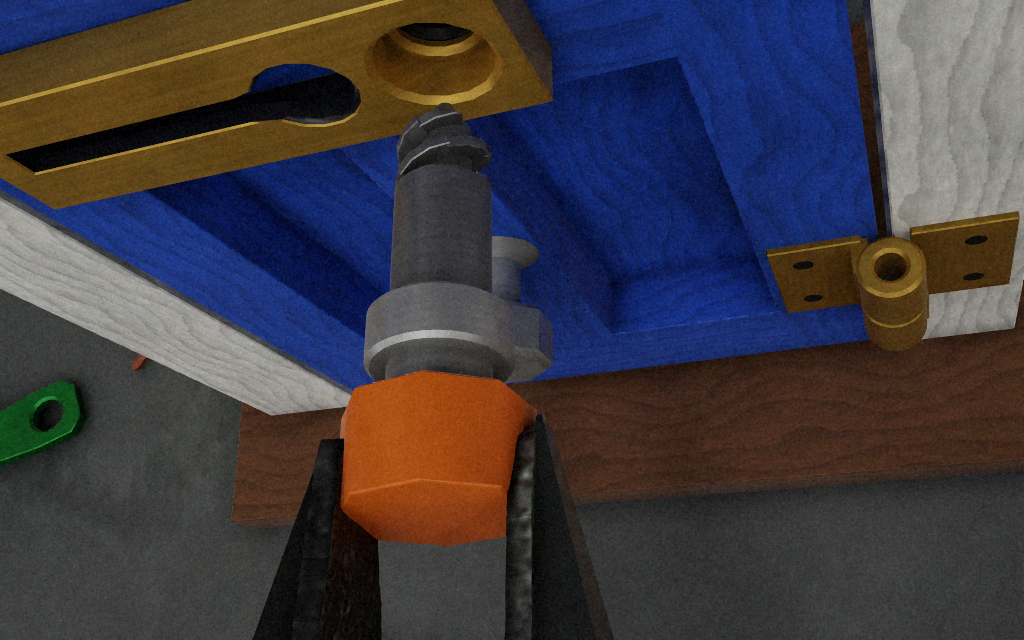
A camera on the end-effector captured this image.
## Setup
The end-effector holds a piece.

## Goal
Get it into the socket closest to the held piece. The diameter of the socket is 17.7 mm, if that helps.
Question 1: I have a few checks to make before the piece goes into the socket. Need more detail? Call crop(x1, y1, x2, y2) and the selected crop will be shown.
crop(140, 0, 630, 490)
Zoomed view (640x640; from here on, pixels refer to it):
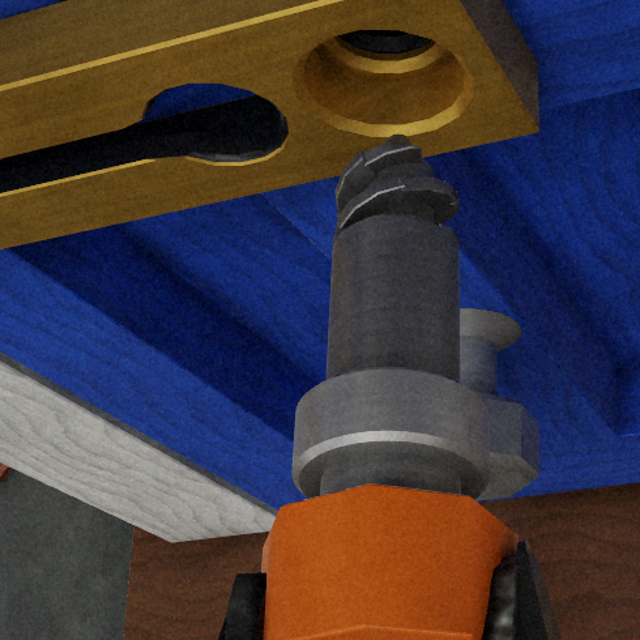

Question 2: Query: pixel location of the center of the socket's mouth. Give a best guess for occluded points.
(383, 83)

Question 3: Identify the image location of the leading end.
(398, 139)

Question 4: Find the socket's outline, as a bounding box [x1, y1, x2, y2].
[301, 32, 464, 129]

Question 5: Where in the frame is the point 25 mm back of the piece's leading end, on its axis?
(394, 353)

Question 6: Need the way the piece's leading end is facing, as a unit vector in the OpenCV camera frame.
[-0.01, -0.87, 0.48]

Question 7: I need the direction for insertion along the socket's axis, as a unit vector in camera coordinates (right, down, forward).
[0.00, -0.93, 0.37]

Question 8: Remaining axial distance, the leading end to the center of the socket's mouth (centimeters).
1.32 cm

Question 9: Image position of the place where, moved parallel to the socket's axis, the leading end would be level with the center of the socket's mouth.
(401, 29)

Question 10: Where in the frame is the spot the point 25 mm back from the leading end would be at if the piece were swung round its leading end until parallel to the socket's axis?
(393, 369)

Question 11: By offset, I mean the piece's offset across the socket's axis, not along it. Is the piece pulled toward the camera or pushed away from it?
pulled

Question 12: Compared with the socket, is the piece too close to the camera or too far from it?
Too close

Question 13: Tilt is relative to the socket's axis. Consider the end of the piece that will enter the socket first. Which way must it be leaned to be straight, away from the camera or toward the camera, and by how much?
Toward the camera, 7.5°

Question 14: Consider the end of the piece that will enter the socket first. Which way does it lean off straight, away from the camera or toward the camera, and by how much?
Away from the camera, 7.5°
